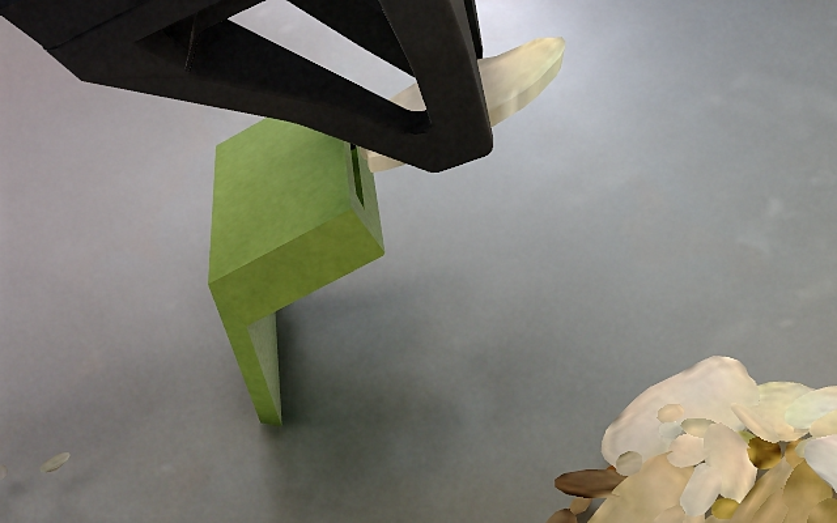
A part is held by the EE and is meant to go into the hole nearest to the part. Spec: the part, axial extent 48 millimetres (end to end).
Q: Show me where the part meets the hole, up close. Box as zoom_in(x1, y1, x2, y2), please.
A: zoom_in(280, 0, 660, 380)
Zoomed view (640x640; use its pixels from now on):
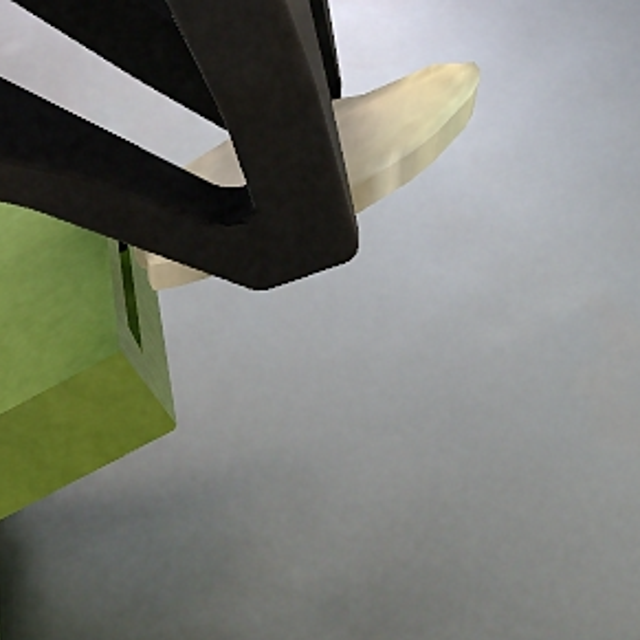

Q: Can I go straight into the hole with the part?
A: Not yet. Tilt the part's rear end 4.4° toward the top of the picture and 10.2° to the far side, pivoting on its leading end. Shift the part 4.2 mm toward the bottom of the picture and 4.2 mm to the near side. Then push it straight in.

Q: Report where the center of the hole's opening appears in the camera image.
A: (128, 284)

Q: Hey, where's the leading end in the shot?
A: (132, 243)

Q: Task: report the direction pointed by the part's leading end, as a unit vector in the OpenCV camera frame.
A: [-0.86, 0.33, 0.38]

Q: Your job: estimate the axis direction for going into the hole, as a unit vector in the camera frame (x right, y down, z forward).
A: [-0.87, 0.44, 0.22]

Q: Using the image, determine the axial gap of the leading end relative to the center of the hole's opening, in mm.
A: 2.0 mm

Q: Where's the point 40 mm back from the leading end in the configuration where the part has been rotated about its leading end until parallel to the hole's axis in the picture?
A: (416, 89)

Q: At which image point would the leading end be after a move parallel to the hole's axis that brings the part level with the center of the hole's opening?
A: (119, 251)
